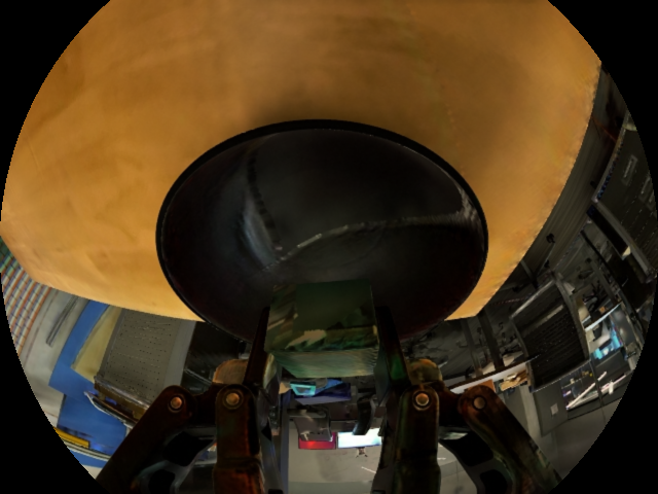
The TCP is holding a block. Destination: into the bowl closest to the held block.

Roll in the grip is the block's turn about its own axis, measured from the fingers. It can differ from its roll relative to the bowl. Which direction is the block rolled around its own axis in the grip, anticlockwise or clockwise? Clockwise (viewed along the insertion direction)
anticlockwise
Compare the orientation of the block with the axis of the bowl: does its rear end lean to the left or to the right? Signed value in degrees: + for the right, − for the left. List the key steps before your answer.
Leading end at (327, 306)
20 mm back along its center line: (327, 348)
If it were straight, that would be at (328, 348)
The difference has a component of 0.5 px to the left
At about 2.46 px/mm, that's 0.5 / 2.46 = 0.2 mm
Its rear end leans asin(0.2 / 20) = 1° that way, so its leading end points to the right
=> -1
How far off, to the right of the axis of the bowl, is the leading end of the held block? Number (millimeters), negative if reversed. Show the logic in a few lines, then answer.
Leading end at (327, 306), bowl at (322, 303)
Gap along the axis ≈ 7.1 mm
Pushed straight in, it lands at (327, 294)
Its miss has a component of 5.5 px to the right
Scale that way ≈ 2.06 px/mm
Offset = 5.5 / 2.06 = 2.7 mm
=> 2.7
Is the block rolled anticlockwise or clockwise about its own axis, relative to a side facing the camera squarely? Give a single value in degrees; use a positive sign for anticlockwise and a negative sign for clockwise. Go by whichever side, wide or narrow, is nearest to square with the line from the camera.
8
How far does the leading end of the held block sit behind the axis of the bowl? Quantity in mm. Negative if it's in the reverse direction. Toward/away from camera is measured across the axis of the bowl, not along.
-8.5
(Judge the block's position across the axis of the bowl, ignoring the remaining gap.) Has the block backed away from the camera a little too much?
No
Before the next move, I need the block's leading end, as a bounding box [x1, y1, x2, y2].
[273, 275, 369, 327]
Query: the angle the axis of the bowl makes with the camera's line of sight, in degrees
59°
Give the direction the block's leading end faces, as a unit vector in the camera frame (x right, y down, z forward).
[-0.01, -0.70, 0.72]
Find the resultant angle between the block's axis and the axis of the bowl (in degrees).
1°
